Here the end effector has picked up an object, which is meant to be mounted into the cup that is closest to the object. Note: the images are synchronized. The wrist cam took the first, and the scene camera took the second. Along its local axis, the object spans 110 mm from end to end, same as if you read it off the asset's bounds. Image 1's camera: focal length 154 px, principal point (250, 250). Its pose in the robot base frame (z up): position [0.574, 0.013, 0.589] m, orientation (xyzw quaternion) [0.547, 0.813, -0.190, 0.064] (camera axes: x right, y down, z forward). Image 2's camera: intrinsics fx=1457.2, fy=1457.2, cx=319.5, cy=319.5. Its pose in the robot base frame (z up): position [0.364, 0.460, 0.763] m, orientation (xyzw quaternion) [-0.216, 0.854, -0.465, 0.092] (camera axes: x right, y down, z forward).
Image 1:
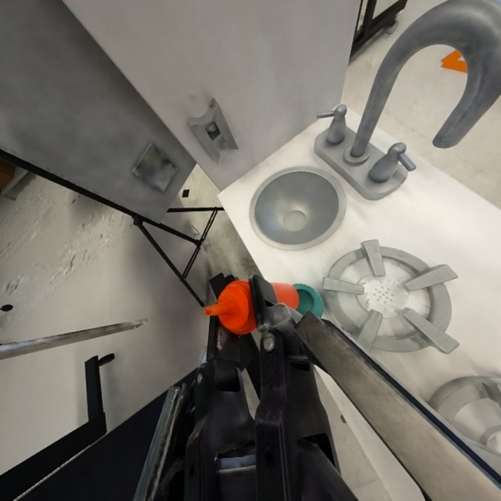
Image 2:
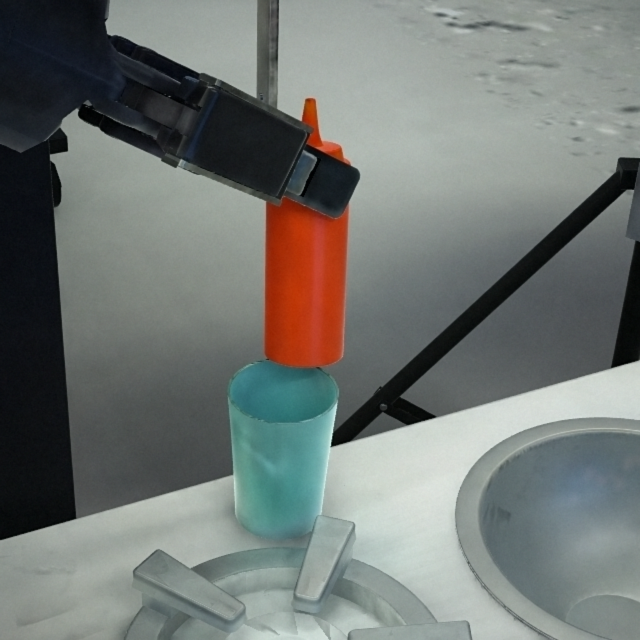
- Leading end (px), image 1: (284, 298)
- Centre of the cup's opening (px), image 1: (300, 304)
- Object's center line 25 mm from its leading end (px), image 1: (274, 299)
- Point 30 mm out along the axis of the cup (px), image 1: (300, 307)
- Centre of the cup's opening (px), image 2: (283, 390)
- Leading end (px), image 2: (303, 354)
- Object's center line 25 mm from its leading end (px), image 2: (305, 299)
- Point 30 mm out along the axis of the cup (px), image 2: (285, 331)
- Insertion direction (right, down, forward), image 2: [-0.04, 0.83, 0.55]
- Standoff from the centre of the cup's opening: 7.0 mm
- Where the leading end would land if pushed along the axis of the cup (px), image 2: (303, 368)
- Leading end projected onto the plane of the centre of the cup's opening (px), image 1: (284, 297)

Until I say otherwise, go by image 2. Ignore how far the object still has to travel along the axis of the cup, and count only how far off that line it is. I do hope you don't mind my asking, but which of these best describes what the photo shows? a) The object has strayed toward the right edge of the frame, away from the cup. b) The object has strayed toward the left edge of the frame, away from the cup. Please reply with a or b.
a

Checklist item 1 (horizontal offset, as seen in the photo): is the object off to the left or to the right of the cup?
Right

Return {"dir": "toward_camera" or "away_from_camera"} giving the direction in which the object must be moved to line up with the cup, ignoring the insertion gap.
{"dir": "toward_camera"}

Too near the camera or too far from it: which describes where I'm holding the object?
Too far from it.

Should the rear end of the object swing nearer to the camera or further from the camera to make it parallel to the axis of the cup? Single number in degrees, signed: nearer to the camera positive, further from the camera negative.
15

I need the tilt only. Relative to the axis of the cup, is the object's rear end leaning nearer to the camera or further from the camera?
Further

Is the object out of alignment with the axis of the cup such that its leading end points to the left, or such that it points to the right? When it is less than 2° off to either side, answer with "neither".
neither
